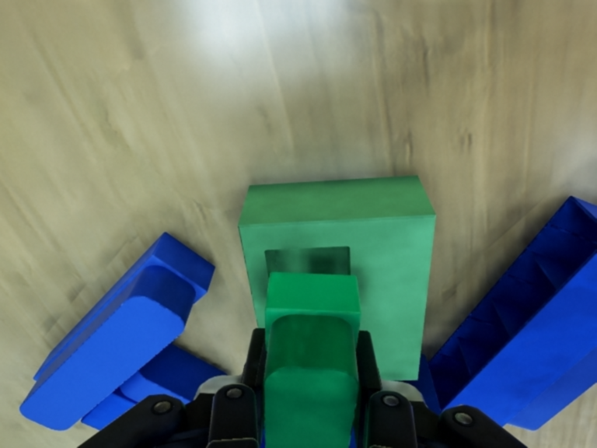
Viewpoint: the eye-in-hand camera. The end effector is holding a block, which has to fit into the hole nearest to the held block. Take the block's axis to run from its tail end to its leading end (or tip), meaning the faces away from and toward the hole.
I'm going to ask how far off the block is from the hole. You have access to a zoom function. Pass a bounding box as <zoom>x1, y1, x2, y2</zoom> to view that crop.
<zoom>160, 168, 440, 448</zoom>
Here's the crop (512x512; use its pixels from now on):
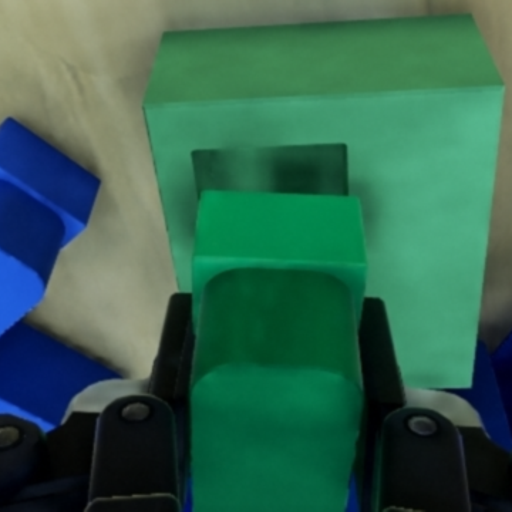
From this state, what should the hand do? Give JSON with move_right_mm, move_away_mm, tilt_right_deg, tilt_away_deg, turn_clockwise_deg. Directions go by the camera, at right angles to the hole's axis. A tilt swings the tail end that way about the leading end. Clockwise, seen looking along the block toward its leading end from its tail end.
{"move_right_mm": 1.0, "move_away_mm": 1.7, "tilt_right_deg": 0, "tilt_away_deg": 0, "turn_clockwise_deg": -6}
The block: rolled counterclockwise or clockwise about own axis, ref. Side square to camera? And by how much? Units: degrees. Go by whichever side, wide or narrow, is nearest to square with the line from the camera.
clockwise, 2°
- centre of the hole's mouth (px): [278, 257]
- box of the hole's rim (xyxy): [190, 142, 351, 351]
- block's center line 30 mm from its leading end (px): [271, 429]
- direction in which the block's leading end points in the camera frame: [0.03, -0.54, 0.84]
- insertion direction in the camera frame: [0.04, -0.54, 0.84]
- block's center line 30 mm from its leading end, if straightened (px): [271, 429]
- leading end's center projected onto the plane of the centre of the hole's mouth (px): [274, 252]
